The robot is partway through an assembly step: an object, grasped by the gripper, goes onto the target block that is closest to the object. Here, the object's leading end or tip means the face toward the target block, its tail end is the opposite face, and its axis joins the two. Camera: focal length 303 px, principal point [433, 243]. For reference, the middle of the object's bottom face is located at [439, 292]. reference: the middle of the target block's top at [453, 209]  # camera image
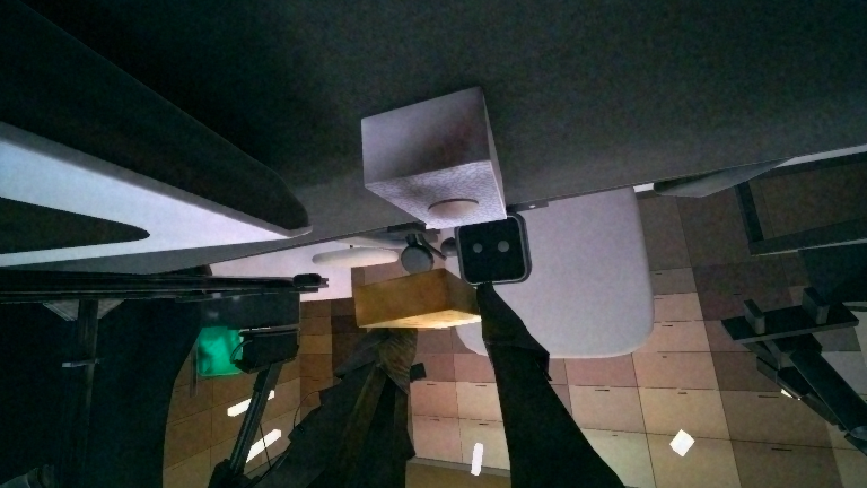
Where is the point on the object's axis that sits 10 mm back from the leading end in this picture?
[443, 320]
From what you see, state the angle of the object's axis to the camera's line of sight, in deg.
81°
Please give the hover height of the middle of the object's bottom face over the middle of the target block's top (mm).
30.0 mm
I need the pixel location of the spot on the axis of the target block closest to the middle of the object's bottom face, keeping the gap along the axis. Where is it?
[461, 290]
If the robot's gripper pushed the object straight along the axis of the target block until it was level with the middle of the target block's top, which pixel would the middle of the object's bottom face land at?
[432, 211]
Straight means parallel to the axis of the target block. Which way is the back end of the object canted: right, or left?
It's canted right.
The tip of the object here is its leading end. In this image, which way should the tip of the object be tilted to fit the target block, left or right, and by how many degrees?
Right, 4 degrees
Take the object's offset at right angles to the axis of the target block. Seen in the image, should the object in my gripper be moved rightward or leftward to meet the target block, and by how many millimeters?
Rightward, 8.1 mm
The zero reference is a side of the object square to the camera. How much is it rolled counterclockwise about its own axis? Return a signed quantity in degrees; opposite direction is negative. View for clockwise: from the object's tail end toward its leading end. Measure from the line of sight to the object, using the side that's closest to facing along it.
16
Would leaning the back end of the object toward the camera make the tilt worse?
Yes
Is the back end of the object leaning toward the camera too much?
Yes
